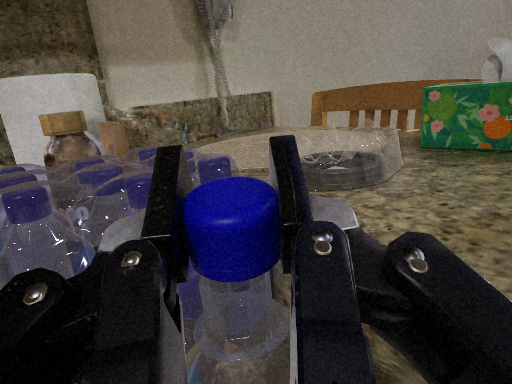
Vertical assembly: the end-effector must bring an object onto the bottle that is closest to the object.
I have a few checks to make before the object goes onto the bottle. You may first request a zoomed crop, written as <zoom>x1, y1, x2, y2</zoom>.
<zoom>180, 140, 350, 310</zoom>
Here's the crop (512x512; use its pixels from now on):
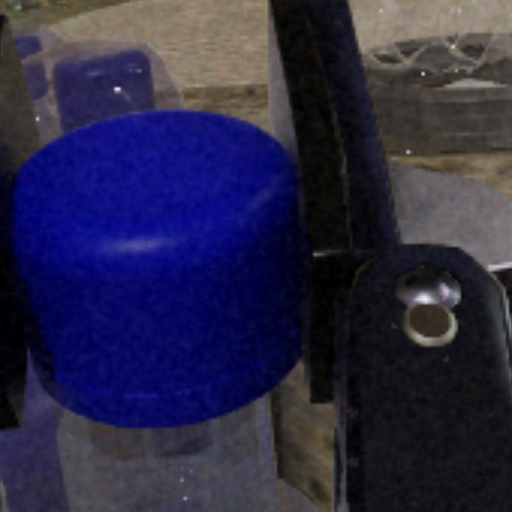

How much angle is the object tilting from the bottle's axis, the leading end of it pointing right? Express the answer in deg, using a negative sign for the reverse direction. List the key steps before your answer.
Leading end at (171, 333)
20 mm back along its center line: (146, 166)
If it were straight, that would be at (148, 152)
The difference has a component of 3.9 px left
At about 10.25 px/mm, that's 3.9 / 10.25 = 0.4 mm
Its tail end leans asin(0.4 / 20) = 1° that way, so its leading end points right
Answer: 1

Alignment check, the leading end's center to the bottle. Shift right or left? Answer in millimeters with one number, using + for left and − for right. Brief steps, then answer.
Leading end at (171, 333), bottle at (164, 403)
Gap along the axis ≈ 8.2 mm
Pushed straight on, it lands at (180, 401)
Its miss has a component of 16.0 px right
Scale that way ≈ 9.31 px/mm
Offset = 16.0 / 9.31 = 1.7 mm
Answer: 1.7

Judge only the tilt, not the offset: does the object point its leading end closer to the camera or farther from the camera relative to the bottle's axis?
farther

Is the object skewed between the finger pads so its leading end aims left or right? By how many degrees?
right, 2°
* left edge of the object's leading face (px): (32, 355)
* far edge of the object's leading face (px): (160, 258)
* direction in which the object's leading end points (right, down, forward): [0.09, 0.88, 0.46]
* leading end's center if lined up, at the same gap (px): (155, 335)
